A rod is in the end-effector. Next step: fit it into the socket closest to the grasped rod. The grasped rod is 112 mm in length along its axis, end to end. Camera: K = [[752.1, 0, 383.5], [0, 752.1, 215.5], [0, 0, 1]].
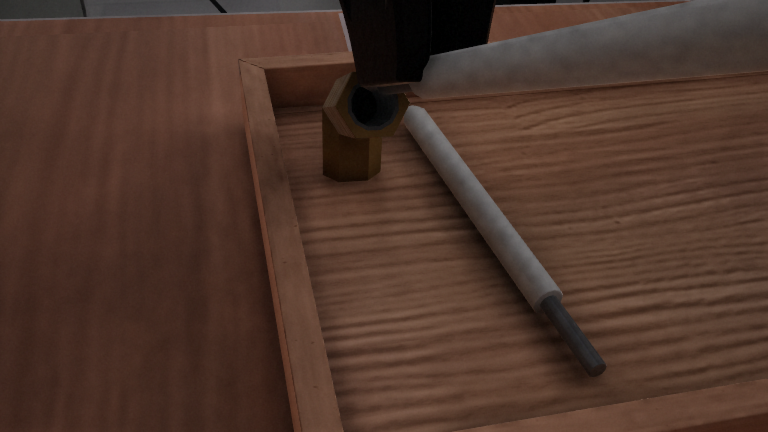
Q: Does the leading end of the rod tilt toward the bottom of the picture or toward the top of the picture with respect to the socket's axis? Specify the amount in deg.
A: Down, 1°
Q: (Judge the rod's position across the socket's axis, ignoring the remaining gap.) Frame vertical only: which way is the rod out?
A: Toward the top
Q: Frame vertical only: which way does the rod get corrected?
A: Toward the bottom
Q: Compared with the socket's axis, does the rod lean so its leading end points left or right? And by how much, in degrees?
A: Left, 12°
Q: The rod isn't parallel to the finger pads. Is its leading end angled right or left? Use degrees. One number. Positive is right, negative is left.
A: 2
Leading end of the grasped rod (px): (385, 84)
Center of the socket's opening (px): (373, 104)
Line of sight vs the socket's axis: 8°
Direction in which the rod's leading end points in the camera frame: [-0.36, -0.11, 0.93]
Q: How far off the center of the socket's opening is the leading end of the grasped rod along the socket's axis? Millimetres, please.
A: Can't tell exactly from nearly end-on: probably 0 to 9 mm. A look from the side would settle it.
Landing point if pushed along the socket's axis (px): (384, 84)
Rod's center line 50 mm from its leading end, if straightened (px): (434, 71)
